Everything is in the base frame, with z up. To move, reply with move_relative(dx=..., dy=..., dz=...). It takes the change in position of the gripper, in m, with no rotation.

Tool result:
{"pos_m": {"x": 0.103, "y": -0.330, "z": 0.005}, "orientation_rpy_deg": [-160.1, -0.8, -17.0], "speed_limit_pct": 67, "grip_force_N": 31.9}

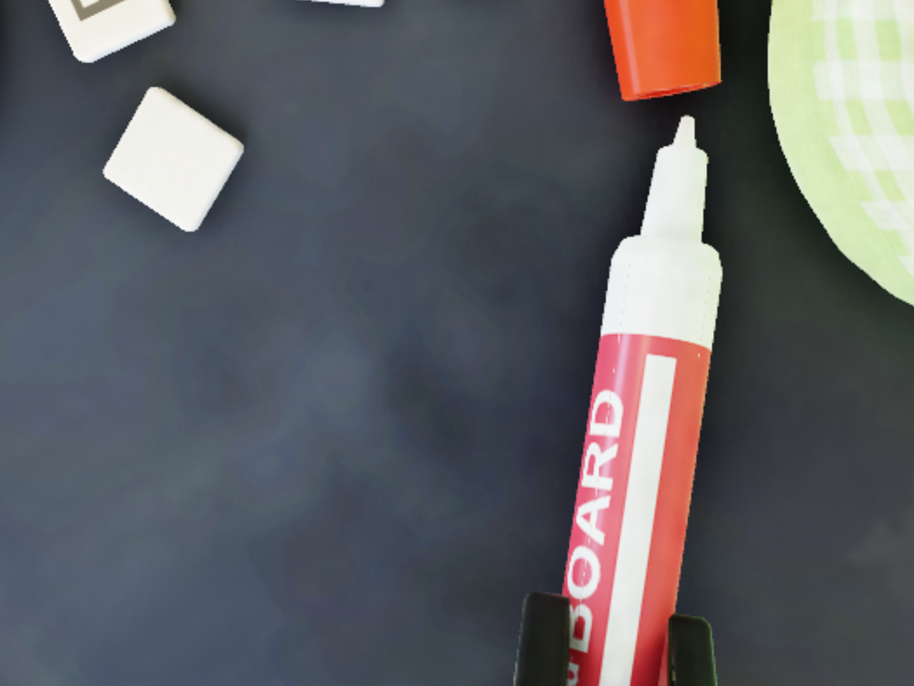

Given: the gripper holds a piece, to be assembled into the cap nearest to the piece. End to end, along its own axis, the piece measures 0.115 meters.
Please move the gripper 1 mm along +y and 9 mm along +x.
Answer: move_relative(dx=0.009, dy=0.001, dz=0.000)
